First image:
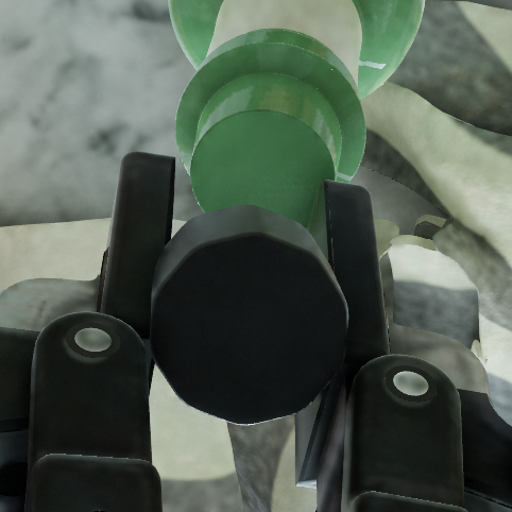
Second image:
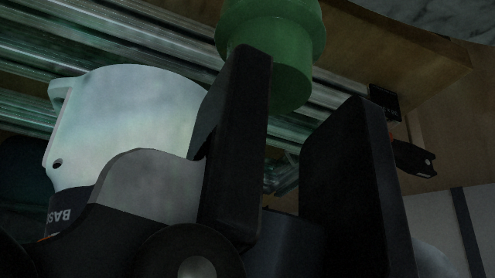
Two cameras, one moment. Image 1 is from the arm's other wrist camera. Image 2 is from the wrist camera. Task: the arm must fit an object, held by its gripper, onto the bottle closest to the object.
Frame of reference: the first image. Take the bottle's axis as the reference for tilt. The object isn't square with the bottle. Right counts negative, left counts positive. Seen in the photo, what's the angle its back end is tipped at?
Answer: -5.4°
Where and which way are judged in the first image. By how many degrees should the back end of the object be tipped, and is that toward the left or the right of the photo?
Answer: 5.4°, toward the left.
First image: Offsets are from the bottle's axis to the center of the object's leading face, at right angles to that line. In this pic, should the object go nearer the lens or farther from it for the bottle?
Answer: Nearer
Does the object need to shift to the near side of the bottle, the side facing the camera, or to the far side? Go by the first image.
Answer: near
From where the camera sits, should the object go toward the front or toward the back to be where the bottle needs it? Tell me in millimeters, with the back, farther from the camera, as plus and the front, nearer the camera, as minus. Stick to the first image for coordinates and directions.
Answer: -2 mm
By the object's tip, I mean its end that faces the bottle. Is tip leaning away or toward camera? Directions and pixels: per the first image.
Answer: away
